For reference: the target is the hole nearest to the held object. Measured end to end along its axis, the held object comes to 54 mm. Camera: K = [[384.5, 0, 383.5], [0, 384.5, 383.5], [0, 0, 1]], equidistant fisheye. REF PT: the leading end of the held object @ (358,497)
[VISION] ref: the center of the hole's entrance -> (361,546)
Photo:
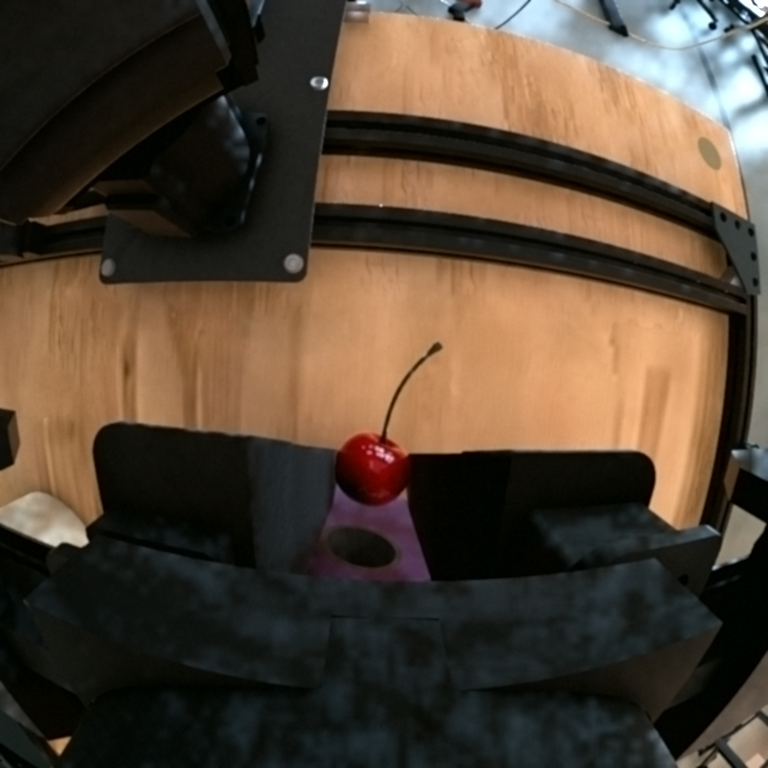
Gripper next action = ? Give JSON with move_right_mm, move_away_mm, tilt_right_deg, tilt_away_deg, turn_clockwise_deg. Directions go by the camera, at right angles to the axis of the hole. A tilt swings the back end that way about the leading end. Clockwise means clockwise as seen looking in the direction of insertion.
{"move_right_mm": 4.4, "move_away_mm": 3.1, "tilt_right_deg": -11, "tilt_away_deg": 1, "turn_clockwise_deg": 0}
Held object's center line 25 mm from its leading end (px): (391,427)
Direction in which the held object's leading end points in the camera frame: [-0.41, 0.91, 0.09]

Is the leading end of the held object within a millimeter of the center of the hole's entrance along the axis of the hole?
No
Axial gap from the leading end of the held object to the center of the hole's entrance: 18 mm
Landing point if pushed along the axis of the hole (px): (347,547)
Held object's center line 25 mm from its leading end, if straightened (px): (375,421)
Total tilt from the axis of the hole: 11°
